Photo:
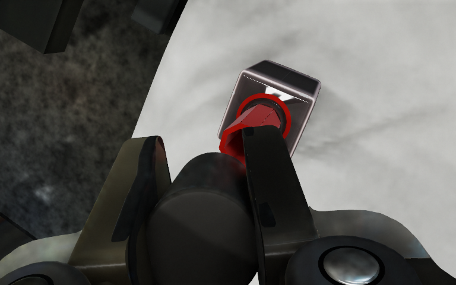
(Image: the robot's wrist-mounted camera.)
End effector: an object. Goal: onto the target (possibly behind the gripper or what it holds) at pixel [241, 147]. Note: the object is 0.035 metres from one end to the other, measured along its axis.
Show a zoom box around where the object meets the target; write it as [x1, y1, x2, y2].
[120, 5, 400, 285]
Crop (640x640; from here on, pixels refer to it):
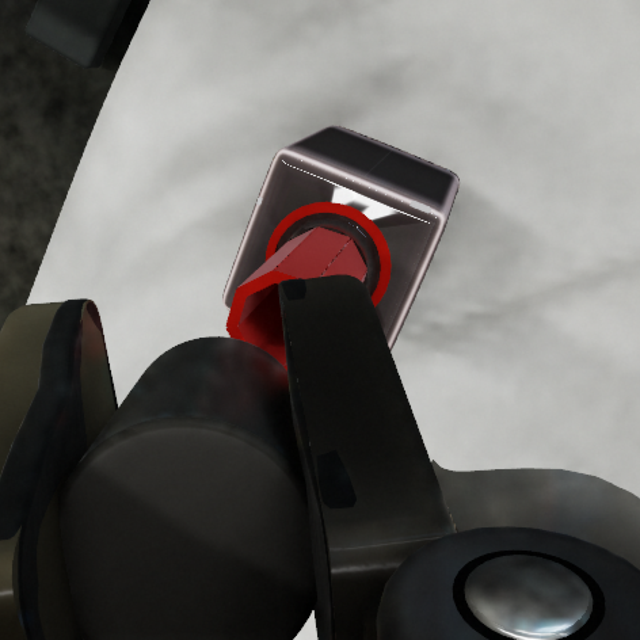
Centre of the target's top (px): (278, 325)
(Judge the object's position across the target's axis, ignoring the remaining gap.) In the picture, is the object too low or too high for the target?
It's too low in the picture.
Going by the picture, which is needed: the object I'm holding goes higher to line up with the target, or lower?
higher
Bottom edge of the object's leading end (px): (216, 511)
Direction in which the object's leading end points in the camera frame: [0.02, -0.12, 0.99]
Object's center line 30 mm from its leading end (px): (192, 529)
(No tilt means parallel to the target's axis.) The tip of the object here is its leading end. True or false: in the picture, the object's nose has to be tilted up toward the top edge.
True
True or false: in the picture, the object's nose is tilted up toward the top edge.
False
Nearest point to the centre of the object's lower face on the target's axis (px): (228, 391)
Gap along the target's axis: 22.8 mm
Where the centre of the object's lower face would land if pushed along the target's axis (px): (268, 353)
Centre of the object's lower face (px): (216, 424)
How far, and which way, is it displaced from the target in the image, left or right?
1.2 mm left
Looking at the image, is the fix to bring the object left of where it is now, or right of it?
The fix is to bring it right.
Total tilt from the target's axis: 15°
